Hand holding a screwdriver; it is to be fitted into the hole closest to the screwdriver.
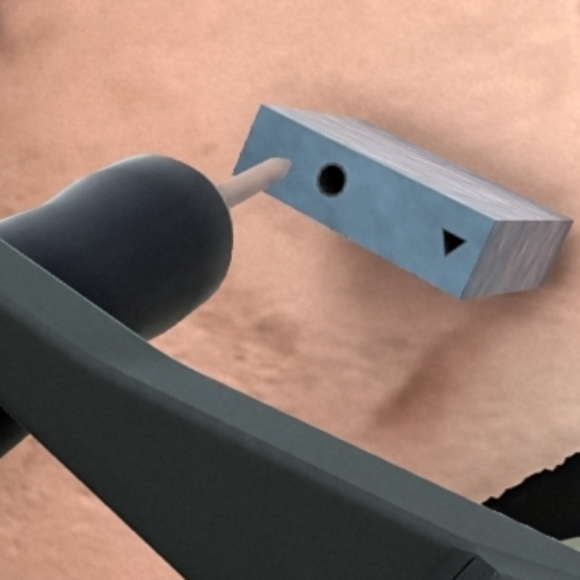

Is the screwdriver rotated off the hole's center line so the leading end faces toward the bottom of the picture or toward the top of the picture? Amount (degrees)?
Up, 11°
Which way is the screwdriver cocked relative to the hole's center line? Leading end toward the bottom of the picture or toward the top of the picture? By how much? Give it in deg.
Up, 11°
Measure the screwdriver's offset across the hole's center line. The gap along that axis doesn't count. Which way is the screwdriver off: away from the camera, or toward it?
away
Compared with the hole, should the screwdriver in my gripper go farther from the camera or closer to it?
It should go closer to the camera.
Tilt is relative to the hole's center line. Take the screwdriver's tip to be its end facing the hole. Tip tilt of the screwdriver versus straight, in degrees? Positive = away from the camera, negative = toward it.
+13°
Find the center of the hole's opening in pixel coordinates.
(331, 180)
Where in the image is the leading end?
(288, 162)
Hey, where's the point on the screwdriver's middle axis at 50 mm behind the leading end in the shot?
(183, 223)
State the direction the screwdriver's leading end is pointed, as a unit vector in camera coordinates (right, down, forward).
[0.38, -0.14, 0.92]
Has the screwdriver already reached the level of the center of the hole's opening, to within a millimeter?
No
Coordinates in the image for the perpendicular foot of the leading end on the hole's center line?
(296, 177)
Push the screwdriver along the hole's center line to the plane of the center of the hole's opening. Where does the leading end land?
(323, 165)
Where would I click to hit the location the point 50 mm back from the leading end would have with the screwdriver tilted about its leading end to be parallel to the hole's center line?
(114, 148)
